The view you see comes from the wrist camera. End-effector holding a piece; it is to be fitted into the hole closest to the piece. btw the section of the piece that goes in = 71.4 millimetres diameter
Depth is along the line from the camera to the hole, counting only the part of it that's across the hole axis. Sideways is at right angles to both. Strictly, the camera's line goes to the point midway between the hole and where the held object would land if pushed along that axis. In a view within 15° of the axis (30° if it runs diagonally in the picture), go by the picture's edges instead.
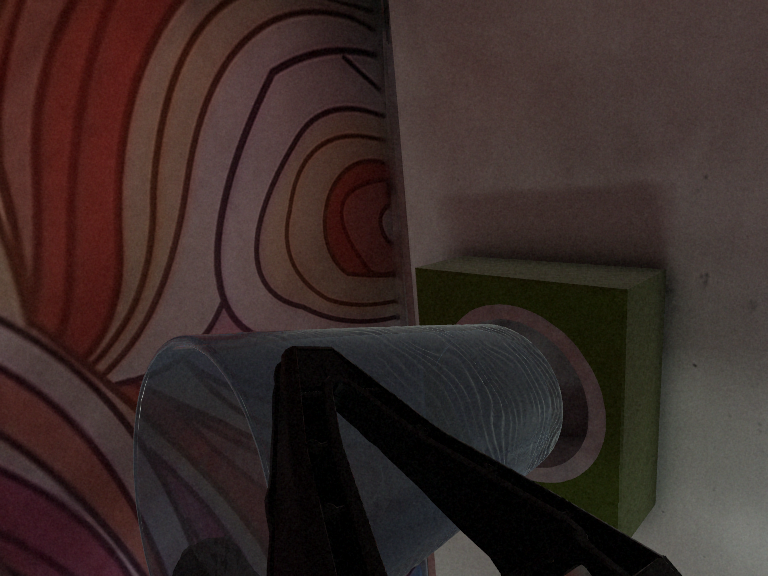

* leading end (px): (492, 396)
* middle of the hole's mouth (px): (512, 393)
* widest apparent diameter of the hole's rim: 164 px
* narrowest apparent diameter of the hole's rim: 116 px
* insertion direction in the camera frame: [0.75, -0.21, 0.63]
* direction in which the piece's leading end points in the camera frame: [0.69, -0.02, 0.72]
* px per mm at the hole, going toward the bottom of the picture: 2.2
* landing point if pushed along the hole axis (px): (509, 386)
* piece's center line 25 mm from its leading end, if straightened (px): (457, 417)

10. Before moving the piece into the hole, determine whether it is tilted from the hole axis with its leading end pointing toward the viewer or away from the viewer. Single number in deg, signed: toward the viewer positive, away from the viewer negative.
-11

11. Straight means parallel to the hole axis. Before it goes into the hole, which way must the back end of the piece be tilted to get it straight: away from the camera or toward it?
The back end must be tilted 11° away from the camera.

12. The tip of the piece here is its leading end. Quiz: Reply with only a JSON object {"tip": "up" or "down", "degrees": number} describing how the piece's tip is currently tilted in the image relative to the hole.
{"tip": "down", "degrees": 6}

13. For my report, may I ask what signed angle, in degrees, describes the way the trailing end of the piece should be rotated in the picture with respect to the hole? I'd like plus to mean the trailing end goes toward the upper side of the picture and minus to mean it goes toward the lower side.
-6°
